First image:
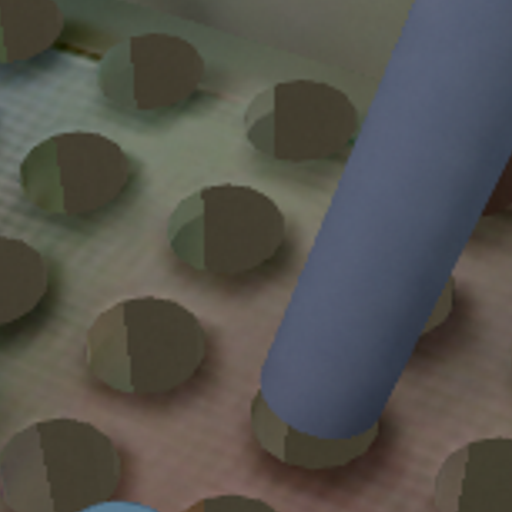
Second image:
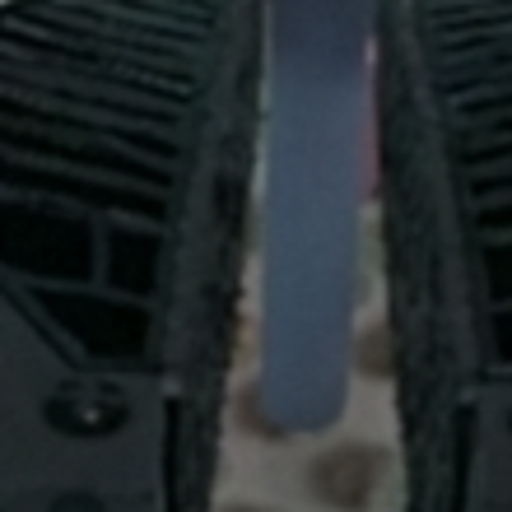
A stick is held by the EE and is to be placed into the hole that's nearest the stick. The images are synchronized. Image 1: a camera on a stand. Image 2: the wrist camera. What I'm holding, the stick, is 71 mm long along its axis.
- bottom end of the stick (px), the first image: [320, 391]
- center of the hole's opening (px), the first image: [314, 415]
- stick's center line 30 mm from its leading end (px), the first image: [479, 44]
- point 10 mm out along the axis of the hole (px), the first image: [318, 331]
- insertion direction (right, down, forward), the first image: [0.18, 0.56, 0.81]
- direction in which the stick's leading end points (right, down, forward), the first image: [-0.09, 0.64, 0.76]
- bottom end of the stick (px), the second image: [303, 394]
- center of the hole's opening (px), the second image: [300, 409]
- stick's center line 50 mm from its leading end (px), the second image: [317, 88]
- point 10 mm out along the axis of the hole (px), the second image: [302, 334]
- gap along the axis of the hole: 2 mm
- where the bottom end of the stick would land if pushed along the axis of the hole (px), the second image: [303, 412]
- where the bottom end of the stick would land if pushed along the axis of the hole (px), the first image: [319, 410]
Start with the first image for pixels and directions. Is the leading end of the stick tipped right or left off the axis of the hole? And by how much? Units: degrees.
left, 14 degrees
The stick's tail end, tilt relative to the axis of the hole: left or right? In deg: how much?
right, 14 degrees
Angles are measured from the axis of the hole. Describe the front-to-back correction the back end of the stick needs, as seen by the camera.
Leaning toward the camera
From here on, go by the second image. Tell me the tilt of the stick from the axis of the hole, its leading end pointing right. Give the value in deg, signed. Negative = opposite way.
-1
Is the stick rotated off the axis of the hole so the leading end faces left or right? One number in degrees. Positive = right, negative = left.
-1
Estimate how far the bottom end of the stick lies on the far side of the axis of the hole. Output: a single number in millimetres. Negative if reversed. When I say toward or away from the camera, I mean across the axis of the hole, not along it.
0
